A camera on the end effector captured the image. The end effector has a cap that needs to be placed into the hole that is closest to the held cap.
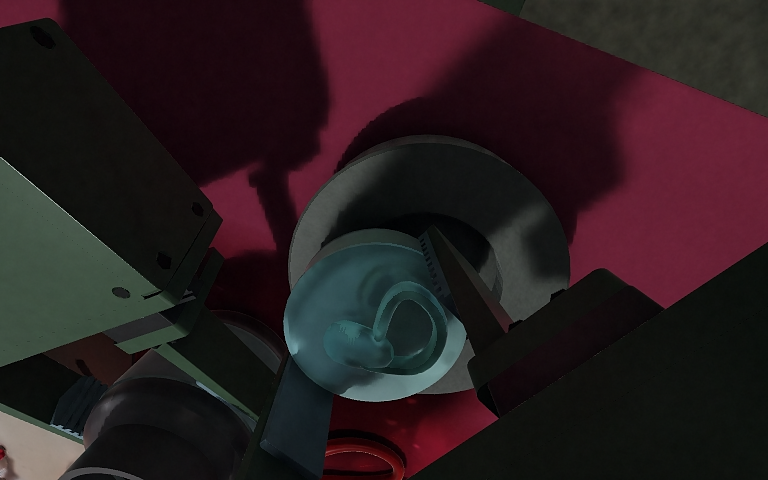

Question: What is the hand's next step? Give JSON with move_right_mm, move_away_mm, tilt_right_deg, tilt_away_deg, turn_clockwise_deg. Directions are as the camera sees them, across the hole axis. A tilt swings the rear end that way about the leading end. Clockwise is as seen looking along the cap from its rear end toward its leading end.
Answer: {"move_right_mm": 19.4, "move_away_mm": -5.3, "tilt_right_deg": -7, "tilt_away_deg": 1, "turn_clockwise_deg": 0}
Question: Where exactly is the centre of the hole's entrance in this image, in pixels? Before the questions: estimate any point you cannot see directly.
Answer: (423, 286)
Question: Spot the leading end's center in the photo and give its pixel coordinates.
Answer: (376, 299)
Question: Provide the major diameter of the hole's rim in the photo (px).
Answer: 155 px
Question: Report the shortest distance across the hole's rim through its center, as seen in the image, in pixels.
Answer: 137 px
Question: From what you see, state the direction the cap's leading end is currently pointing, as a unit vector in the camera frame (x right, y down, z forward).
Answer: [-0.02, -0.35, 0.94]
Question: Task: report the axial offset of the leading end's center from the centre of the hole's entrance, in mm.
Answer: 6.9 mm
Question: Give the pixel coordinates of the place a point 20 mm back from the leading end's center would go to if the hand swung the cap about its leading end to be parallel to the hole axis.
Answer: (369, 327)
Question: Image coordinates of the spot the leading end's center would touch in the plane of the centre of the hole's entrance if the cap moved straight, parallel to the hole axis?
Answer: (377, 291)
